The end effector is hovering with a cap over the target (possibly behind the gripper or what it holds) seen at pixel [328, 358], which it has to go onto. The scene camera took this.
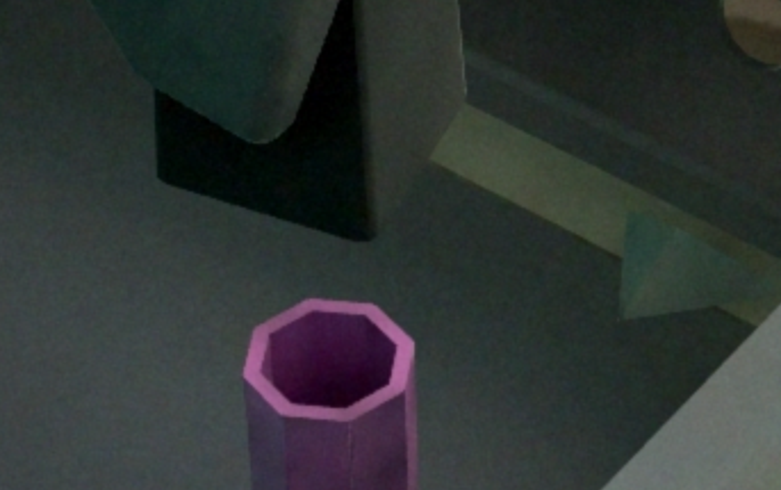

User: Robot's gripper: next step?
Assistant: Move the cap 2 mm away from the camera. Then push it straight on.
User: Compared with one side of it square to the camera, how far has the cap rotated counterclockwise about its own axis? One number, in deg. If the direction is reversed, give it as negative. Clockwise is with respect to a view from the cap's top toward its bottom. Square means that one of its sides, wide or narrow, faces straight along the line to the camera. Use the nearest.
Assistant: -28
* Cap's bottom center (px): (312, 134)
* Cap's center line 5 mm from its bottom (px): (310, 88)
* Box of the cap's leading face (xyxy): [149, 28, 472, 247]
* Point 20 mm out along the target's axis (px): (319, 191)
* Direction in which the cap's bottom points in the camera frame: [0.02, 0.71, 0.70]
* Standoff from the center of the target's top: 28 mm
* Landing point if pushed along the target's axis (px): (326, 372)
